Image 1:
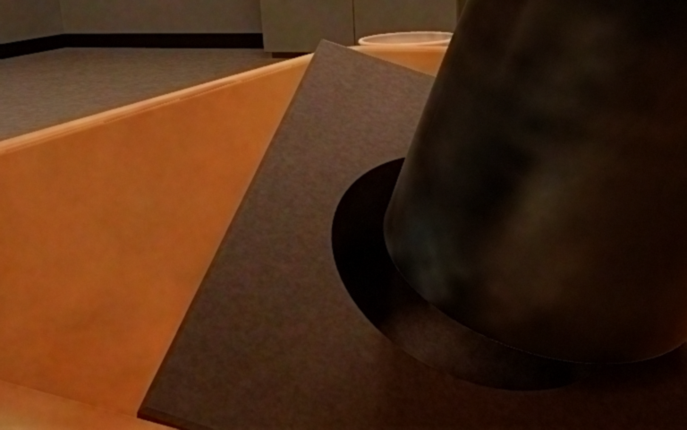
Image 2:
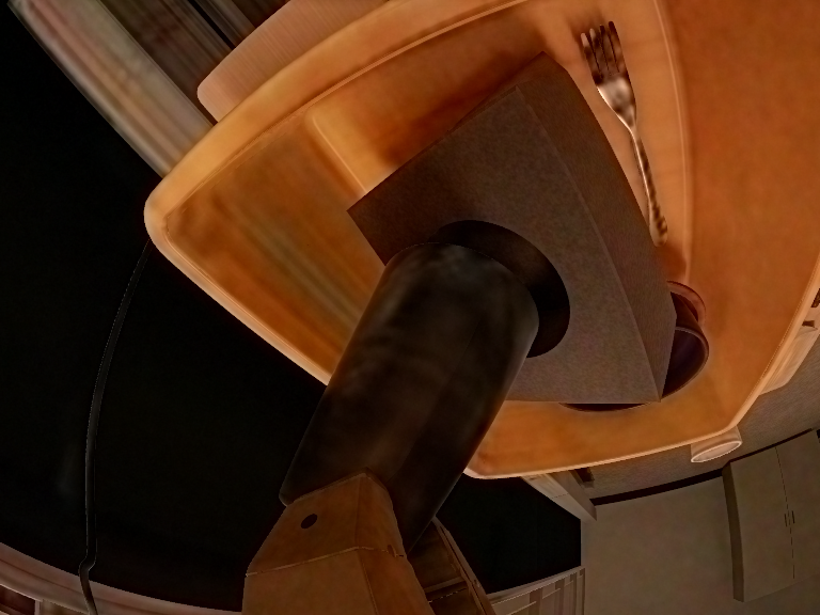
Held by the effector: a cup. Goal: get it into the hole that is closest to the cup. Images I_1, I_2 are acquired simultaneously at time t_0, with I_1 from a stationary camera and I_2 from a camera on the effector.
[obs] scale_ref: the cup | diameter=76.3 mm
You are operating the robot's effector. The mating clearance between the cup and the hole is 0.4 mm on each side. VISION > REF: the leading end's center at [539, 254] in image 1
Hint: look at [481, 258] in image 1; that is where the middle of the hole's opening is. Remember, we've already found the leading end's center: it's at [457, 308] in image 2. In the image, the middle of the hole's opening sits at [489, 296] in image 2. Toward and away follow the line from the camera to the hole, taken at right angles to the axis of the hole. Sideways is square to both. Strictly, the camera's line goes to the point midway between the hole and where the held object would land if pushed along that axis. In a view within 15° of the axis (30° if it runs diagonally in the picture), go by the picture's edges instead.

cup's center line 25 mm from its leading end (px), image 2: [436, 351]
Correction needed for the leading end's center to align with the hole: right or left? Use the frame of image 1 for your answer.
left
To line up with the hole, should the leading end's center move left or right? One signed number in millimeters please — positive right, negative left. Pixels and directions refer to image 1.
-11.7
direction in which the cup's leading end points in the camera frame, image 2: [0.42, -0.71, 0.56]
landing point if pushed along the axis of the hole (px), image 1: [523, 281]
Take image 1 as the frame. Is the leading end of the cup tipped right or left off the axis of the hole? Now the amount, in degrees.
9 degrees right
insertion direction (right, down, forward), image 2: [0.60, -0.59, 0.53]
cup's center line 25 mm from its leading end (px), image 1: [570, 164]
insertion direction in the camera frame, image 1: [-0.21, 0.68, 0.70]
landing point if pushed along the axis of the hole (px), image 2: [468, 295]
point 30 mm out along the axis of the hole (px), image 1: [525, 172]
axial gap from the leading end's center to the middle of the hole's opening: 10.4 mm
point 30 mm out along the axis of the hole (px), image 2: [454, 339]
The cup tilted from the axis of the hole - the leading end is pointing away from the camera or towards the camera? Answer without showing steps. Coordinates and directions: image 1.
towards
